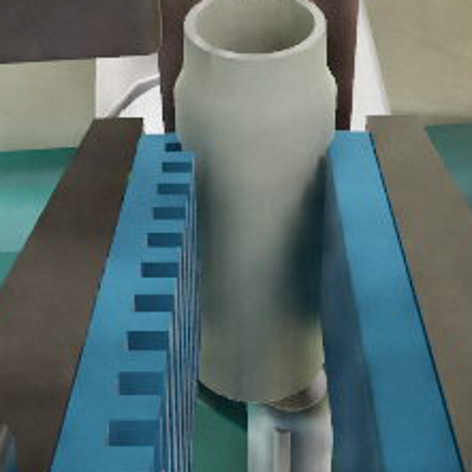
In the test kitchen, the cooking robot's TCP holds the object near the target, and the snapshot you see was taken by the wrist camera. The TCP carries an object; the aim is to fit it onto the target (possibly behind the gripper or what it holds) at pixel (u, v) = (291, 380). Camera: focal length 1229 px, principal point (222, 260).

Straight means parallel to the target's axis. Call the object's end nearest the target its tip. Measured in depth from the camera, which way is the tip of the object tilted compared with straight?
Toward the camera

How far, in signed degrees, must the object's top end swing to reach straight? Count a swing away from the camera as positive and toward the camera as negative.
-6°
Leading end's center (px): (256, 356)
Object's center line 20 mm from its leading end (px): (255, 154)
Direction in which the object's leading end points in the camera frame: [0.02, 0.76, 0.65]
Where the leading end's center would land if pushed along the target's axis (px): (256, 380)
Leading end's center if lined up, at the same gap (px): (292, 357)
